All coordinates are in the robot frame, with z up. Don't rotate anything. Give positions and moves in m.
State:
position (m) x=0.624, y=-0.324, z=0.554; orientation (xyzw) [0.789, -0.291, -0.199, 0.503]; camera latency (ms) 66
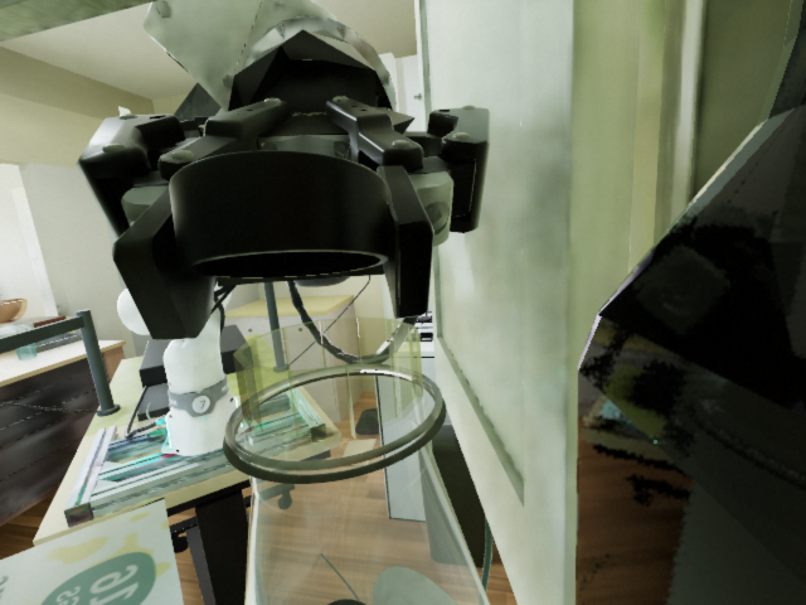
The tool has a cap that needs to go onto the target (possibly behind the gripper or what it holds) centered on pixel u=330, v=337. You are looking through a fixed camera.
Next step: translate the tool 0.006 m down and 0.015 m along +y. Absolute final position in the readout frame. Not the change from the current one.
x=0.624, y=-0.309, z=0.548
